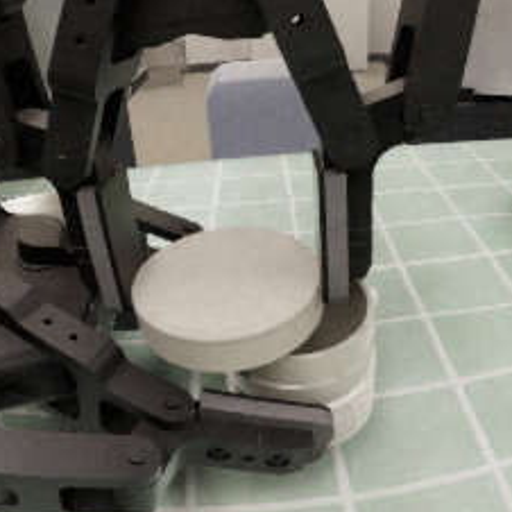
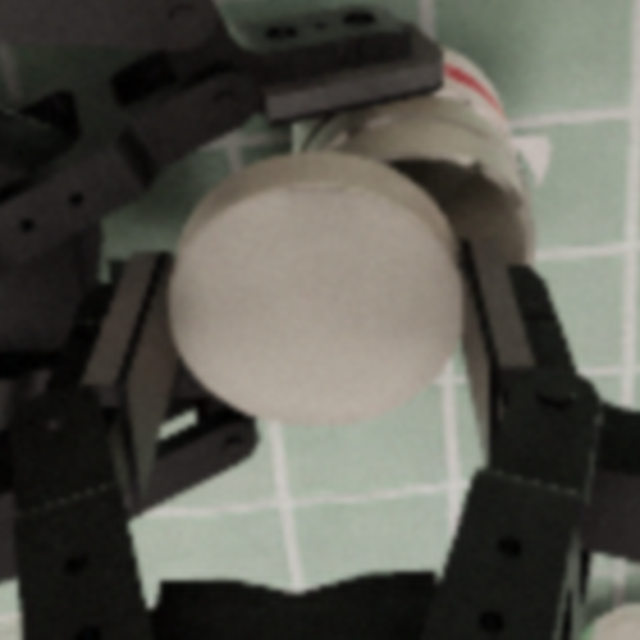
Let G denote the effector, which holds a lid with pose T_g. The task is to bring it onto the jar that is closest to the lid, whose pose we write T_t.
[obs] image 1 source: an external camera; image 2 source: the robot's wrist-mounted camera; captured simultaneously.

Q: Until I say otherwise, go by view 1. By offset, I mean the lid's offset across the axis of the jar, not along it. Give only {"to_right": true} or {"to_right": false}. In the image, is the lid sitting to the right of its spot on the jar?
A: {"to_right": false}
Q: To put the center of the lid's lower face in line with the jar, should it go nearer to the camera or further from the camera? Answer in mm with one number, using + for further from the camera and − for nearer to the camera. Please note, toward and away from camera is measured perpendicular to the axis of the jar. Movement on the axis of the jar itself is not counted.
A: 0.5
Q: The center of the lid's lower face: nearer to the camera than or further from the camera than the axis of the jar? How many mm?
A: Nearer, 0.5 mm
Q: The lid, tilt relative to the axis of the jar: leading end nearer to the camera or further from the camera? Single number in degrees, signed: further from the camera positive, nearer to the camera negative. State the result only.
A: -1.4
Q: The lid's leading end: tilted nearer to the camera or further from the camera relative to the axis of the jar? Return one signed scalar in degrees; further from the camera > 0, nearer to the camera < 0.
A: -1.4
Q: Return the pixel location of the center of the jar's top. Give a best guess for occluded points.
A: (295, 302)
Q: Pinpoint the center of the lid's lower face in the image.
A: (230, 306)
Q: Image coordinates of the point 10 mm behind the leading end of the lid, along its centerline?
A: (225, 277)
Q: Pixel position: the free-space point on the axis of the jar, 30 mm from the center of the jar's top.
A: (289, 212)
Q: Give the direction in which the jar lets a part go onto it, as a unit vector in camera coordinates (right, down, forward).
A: [-0.01, 0.89, 0.45]
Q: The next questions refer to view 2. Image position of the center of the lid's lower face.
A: (317, 273)
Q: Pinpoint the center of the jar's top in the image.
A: (415, 253)
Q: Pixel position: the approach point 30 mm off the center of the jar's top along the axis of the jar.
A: (432, 373)
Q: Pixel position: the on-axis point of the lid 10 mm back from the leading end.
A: (316, 309)
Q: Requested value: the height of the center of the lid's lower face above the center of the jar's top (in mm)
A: 1.8 mm
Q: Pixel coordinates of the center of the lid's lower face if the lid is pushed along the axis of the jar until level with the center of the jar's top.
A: (317, 266)
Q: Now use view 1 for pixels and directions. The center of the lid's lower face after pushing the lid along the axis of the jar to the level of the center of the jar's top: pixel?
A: (231, 311)
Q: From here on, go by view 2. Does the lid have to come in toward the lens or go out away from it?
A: in
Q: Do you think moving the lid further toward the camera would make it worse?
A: No
